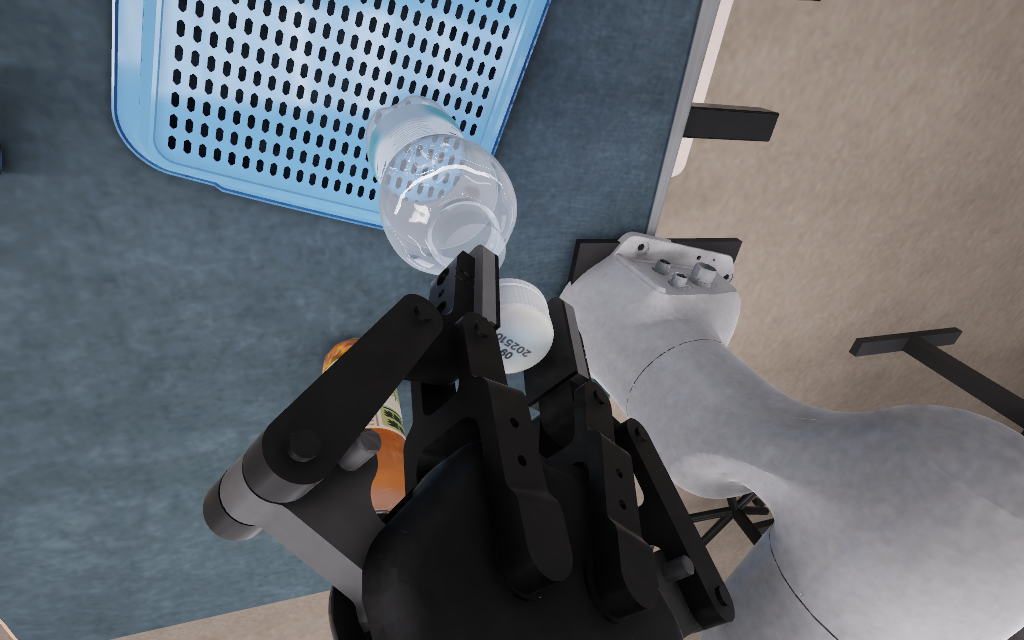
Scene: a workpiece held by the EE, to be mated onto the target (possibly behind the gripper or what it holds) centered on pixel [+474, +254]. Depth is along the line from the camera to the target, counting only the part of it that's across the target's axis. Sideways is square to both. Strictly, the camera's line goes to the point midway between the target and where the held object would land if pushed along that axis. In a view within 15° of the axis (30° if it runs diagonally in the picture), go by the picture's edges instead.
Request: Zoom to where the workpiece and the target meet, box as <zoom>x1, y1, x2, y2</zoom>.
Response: <zoom>370, 160, 580, 370</zoom>
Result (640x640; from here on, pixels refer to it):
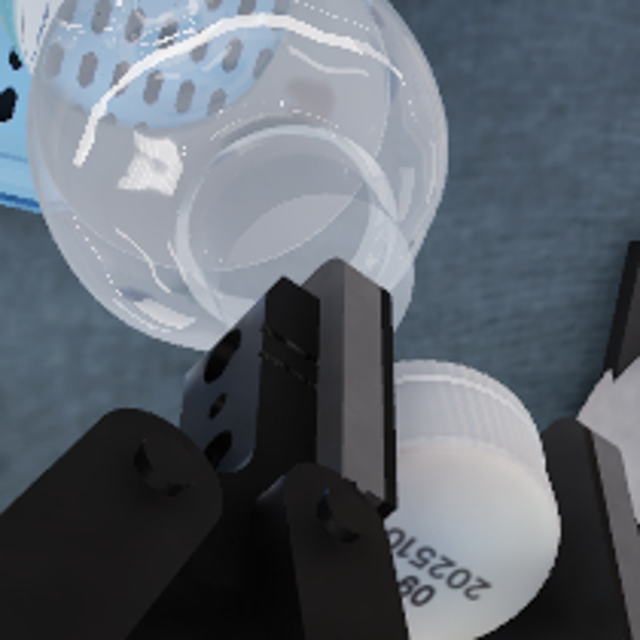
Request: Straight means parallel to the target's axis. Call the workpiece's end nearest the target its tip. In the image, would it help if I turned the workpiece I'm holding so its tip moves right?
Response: No
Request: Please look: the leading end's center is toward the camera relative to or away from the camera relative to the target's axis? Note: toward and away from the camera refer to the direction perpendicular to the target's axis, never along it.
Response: Away
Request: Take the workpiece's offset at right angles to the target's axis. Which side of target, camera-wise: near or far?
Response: Far.
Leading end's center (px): (410,473)
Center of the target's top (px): (318,287)
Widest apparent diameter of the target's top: 199 px
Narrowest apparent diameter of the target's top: 174 px
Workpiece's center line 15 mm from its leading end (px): (429,555)
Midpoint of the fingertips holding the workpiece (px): (427,436)
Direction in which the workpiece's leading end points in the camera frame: [-0.15, -0.58, 0.80]
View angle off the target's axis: 29.6 degrees
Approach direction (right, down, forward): [-0.30, -0.54, 0.79]
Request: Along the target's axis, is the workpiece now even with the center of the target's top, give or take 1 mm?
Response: No
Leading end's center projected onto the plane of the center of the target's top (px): (346,357)
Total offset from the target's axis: 11.0 mm
